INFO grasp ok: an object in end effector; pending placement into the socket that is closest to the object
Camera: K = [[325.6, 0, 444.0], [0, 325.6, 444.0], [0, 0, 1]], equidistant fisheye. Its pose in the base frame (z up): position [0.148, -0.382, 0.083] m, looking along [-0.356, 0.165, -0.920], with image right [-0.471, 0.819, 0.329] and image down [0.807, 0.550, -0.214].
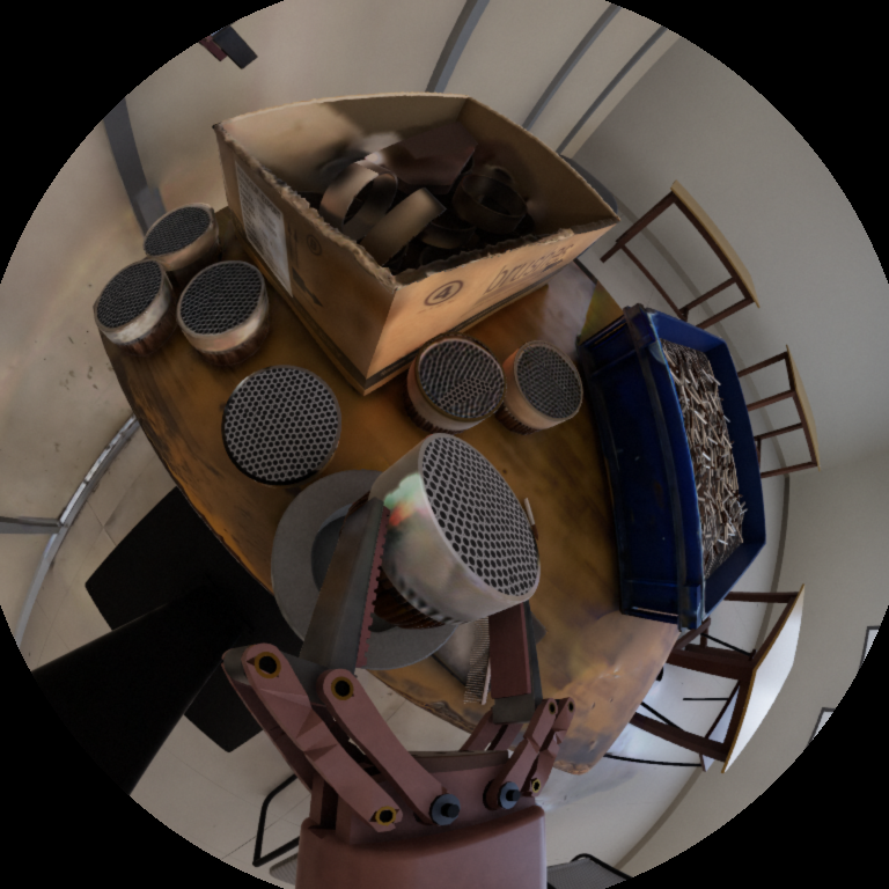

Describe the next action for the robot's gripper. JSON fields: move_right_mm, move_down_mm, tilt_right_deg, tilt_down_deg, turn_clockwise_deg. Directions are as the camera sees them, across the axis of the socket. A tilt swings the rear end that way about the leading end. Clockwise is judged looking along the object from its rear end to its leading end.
{"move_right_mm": -1.8, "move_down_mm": -4.0, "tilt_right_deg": -18, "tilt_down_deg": 12, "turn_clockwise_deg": 0}
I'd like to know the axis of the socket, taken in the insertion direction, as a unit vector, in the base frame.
[0.39, 0.00, -0.92]
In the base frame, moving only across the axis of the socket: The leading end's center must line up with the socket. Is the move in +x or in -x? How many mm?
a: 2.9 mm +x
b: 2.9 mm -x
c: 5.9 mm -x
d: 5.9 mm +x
b
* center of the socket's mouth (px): (380, 563)
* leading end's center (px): (400, 560)
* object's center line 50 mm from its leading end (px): (475, 517)
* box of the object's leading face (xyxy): [338, 498, 450, 630]
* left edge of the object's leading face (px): (337, 535)
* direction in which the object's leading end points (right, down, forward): [-0.72, 0.56, 0.41]
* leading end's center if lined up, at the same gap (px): (397, 552)
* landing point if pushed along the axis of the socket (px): (382, 570)
